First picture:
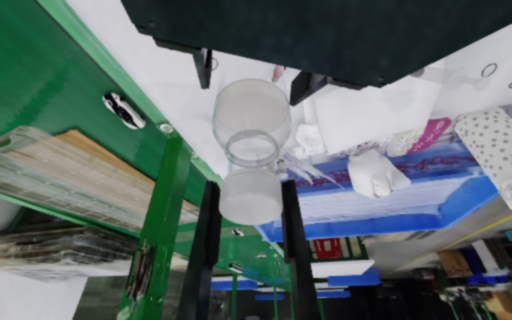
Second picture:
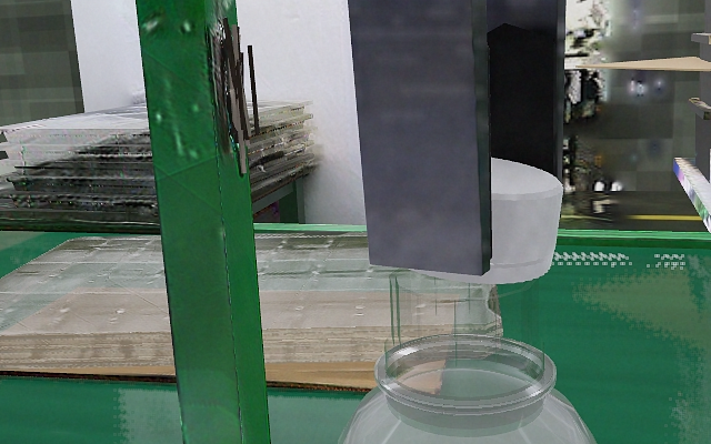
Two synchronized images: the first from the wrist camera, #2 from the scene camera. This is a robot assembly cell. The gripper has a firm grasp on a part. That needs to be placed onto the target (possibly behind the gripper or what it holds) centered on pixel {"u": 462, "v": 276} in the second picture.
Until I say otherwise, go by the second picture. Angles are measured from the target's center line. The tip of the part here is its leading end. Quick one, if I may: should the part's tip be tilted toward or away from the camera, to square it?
Toward

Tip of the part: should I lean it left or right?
Right.

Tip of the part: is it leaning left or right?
Left.
